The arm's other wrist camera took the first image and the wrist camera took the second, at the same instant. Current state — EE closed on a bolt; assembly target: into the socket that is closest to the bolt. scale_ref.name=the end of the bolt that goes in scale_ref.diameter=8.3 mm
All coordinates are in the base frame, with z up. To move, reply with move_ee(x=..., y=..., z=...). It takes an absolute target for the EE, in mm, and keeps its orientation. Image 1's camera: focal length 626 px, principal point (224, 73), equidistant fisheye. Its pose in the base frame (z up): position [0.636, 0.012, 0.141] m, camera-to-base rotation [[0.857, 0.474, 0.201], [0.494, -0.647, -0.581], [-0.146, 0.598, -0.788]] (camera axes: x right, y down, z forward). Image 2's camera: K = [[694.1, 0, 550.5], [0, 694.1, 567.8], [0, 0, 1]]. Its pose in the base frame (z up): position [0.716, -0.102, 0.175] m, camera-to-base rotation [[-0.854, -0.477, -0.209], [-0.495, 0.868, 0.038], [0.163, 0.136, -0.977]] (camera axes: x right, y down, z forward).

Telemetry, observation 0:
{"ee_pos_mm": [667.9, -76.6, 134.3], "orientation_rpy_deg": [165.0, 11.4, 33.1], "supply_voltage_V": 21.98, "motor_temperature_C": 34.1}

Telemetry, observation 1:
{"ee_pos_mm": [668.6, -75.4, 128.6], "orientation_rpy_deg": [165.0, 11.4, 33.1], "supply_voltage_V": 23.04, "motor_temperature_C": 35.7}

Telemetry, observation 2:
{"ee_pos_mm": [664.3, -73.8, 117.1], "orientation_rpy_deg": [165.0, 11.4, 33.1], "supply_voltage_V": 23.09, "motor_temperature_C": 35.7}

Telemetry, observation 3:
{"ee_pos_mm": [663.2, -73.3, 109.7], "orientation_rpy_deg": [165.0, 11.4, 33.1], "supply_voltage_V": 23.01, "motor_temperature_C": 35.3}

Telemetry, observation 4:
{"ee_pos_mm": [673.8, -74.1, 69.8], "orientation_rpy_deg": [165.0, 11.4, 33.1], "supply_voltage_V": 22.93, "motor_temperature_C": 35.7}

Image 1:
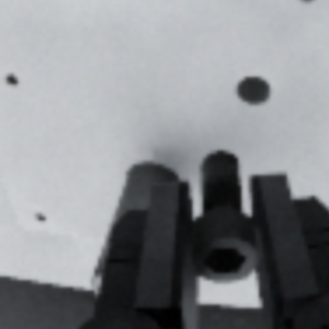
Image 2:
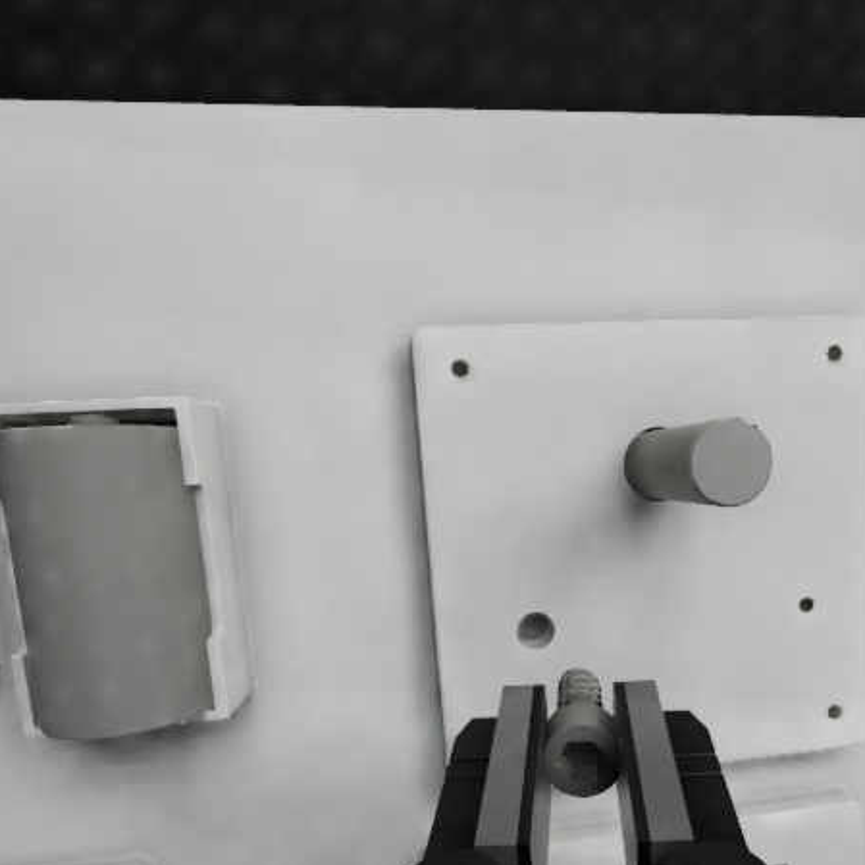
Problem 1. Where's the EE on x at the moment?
673.8 mm
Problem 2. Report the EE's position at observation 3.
[663.2, -73.3, 109.7]
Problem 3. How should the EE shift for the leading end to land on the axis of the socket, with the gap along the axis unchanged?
move_ee(x=679.3, y=-75.6, z=69.8)
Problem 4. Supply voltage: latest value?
22.93 V
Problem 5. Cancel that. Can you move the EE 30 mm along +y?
move_ee(x=673.8, y=-44.1, z=69.8)
